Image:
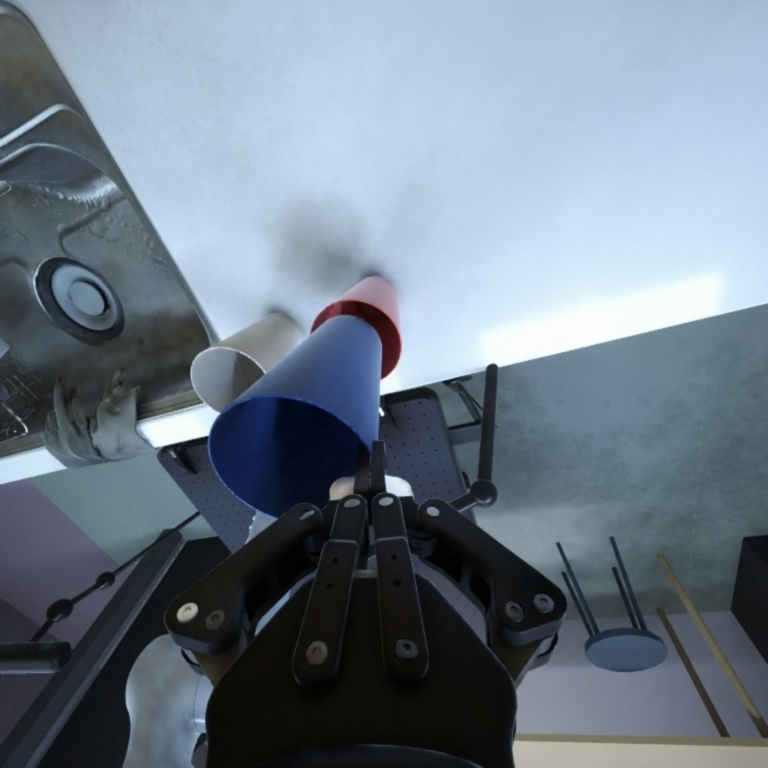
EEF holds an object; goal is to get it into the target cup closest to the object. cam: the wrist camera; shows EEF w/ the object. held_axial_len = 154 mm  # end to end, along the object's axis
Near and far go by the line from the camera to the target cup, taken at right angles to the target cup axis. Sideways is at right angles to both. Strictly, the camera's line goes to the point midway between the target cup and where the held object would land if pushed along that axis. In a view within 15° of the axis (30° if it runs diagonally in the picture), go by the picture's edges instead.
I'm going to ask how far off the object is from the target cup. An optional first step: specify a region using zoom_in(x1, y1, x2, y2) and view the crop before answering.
zoom_in(180, 160, 530, 510)
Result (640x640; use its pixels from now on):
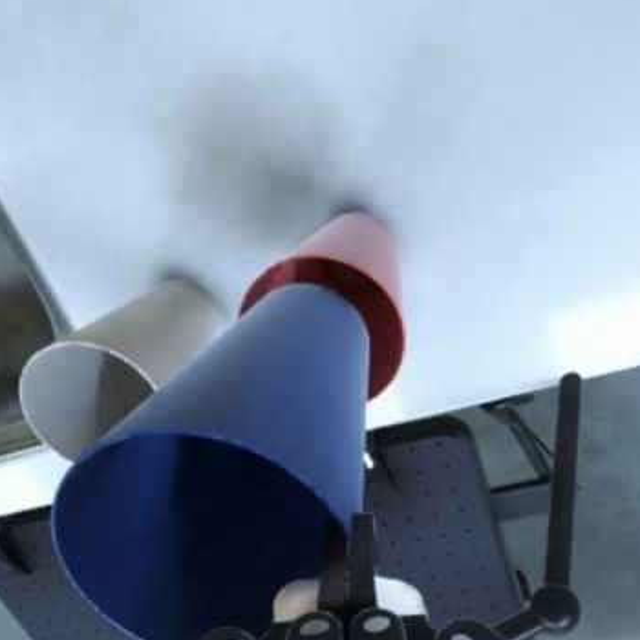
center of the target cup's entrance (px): [320, 338]
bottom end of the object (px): [309, 340]
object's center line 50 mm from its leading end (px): [285, 389]
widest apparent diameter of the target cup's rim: 167 px
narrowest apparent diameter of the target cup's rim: 149 px
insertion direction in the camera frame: [0.11, -0.50, 0.86]
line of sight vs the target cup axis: 26°
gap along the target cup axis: 26.1 mm
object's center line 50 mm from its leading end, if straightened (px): [285, 388]
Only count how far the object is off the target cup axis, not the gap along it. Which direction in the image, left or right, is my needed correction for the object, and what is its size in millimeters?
Right, 5.1 mm
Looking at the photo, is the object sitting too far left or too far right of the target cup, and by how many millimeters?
Too far left, 5.1 mm
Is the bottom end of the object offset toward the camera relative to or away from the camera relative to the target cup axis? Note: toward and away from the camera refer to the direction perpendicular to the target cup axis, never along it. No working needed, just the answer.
toward
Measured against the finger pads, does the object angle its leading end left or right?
right
